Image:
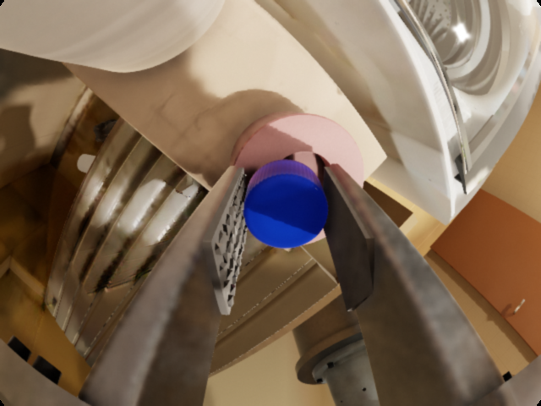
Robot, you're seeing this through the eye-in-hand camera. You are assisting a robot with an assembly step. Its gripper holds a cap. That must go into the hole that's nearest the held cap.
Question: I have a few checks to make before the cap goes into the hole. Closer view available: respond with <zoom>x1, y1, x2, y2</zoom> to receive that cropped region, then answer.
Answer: <zoom>200, 30, 420, 250</zoom>
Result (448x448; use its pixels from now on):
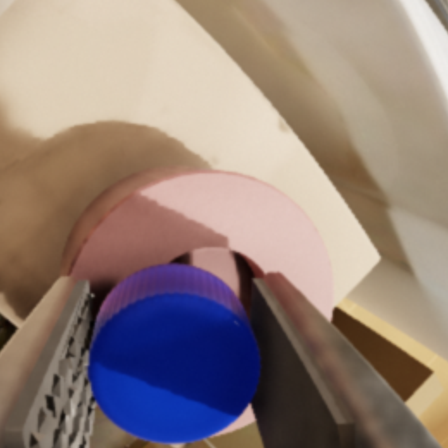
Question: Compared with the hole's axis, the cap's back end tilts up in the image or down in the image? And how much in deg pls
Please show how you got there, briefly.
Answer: Leading end at (171, 336)
10 mm back along its center line: (173, 360)
If it were straight, that would be at (184, 356)
The difference has a component of 3.4 px down in the image
At about 4.88 px/mm, that's 3.4 / 4.88 = 0.7 mm
Its back end leans asin(0.7 / 10) = 4° that way, so its leading end points up in the image
So: 4 deg down
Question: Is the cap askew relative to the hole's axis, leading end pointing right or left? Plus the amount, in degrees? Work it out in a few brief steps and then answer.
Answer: Leading end at (171, 336)
10 mm back along its center line: (173, 360)
If it were straight, that would be at (184, 356)
The difference has a component of 10.3 px left
At about 5.25 px/mm, that's 10.3 / 5.25 = 2.0 mm
Its back end leans asin(2.0 / 10) = 12° that way, so its leading end points right
So: 12 deg right
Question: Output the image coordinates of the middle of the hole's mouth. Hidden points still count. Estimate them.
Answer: (209, 318)
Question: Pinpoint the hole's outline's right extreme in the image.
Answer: (274, 315)
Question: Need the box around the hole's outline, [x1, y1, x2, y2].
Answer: [137, 247, 274, 382]
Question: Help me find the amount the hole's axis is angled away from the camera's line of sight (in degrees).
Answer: 27
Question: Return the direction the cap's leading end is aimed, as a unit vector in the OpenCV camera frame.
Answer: [0.03, -0.47, 0.88]
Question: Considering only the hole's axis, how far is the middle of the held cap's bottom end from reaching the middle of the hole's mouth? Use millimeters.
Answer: 6.3 mm
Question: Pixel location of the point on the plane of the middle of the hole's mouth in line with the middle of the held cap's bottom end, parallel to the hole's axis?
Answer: (165, 325)
